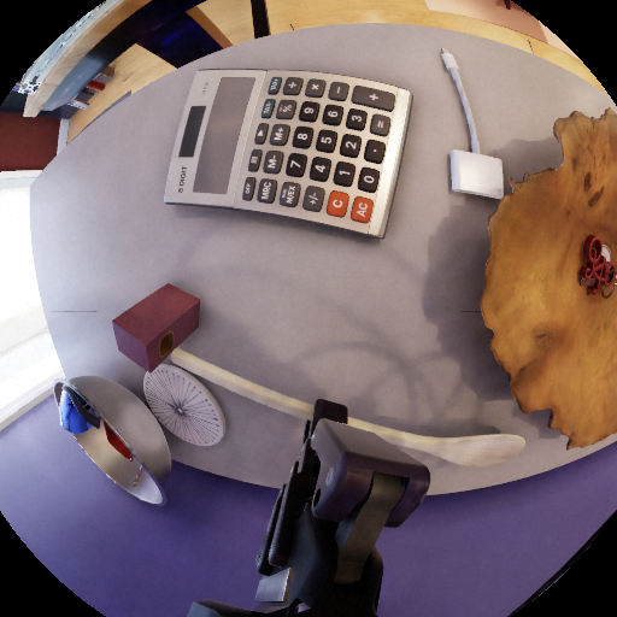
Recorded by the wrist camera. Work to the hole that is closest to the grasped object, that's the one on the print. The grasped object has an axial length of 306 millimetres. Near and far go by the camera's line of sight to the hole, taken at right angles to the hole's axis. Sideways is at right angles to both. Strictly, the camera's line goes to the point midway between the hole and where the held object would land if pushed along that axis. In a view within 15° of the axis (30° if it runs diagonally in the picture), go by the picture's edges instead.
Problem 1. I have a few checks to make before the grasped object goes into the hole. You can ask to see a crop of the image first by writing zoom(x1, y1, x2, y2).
zoom(120, 290, 250, 420)
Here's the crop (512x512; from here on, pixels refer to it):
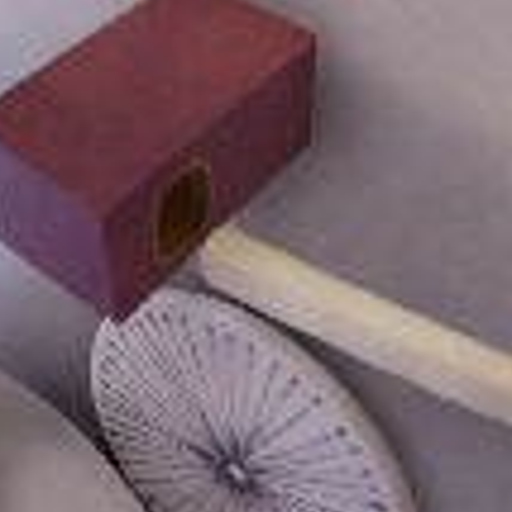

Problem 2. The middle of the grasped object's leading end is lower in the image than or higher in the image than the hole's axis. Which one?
Lower

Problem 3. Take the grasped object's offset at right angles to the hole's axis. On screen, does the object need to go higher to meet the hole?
Yes

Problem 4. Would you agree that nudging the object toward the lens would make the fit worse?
No

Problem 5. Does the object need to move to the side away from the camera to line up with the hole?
No

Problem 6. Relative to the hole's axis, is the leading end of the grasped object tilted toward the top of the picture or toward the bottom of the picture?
Down

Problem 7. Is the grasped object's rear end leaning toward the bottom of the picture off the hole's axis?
No

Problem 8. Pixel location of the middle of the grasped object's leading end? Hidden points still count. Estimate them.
[212, 252]

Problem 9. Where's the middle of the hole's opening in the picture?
[183, 212]

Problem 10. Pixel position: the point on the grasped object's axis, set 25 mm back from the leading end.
[333, 308]

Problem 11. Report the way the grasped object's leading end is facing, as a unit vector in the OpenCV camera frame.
[-0.94, -0.33, 0.01]

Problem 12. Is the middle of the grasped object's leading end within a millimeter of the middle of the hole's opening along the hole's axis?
No

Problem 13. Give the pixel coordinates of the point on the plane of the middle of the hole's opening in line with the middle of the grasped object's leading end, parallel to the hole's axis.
[184, 235]
